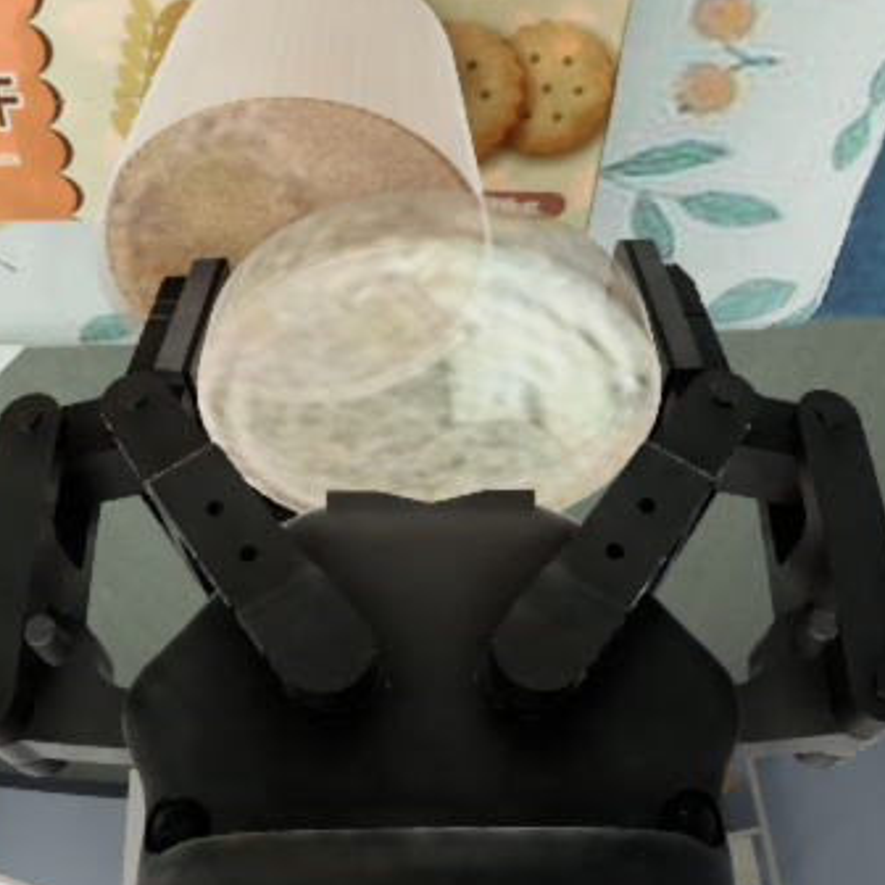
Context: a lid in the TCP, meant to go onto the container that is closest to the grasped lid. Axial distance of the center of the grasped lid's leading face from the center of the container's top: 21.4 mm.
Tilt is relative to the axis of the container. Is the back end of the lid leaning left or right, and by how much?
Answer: Left, 3.4°
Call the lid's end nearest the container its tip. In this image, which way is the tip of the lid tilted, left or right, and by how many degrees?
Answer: Right, 3.4 degrees
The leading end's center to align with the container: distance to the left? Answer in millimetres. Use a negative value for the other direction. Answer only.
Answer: 25.5
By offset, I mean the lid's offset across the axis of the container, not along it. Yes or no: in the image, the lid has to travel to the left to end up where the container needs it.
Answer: Yes
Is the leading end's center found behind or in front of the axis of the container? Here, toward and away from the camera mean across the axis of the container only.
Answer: behind
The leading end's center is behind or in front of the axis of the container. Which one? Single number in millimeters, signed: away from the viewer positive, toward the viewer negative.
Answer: 7.3
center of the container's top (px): (292, 265)
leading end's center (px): (429, 371)
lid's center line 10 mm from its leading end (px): (429, 414)
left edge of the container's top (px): (107, 268)
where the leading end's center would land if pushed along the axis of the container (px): (421, 292)
